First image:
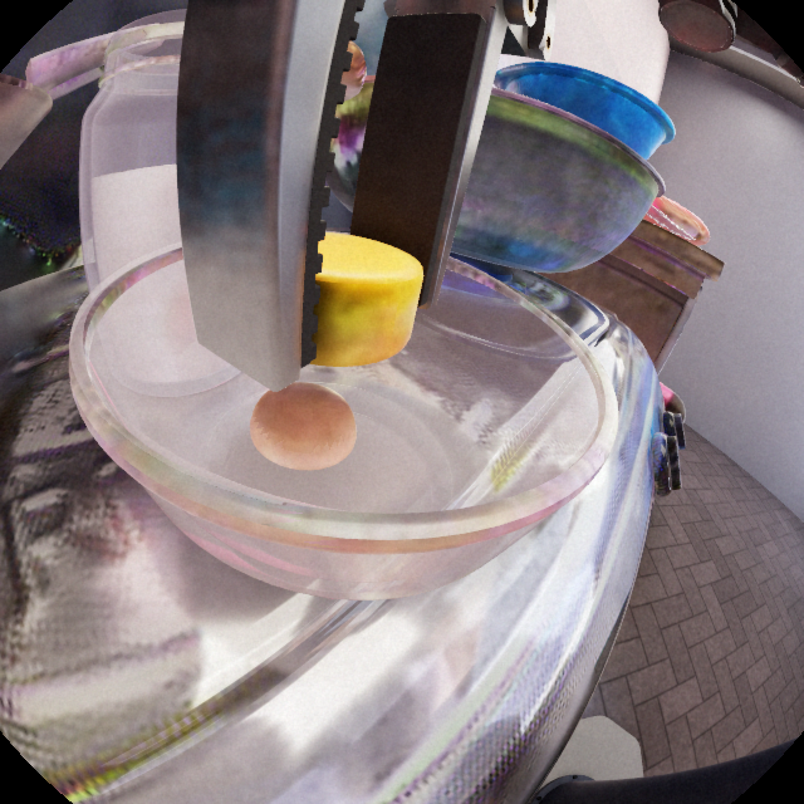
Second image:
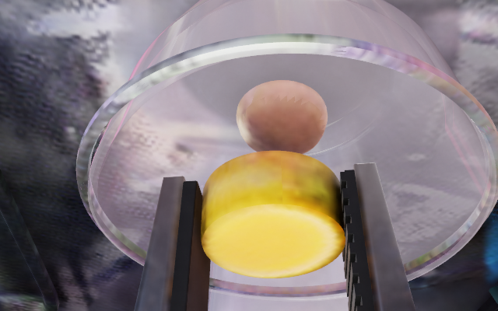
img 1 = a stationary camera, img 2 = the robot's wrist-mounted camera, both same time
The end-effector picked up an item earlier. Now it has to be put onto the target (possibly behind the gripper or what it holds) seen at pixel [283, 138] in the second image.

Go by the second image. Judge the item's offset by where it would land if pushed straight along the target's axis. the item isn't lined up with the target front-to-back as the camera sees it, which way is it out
forward, toward the camera
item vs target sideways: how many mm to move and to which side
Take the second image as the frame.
2.9 mm, right
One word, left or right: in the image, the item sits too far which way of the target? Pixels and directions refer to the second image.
left
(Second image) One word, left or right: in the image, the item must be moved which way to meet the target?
right
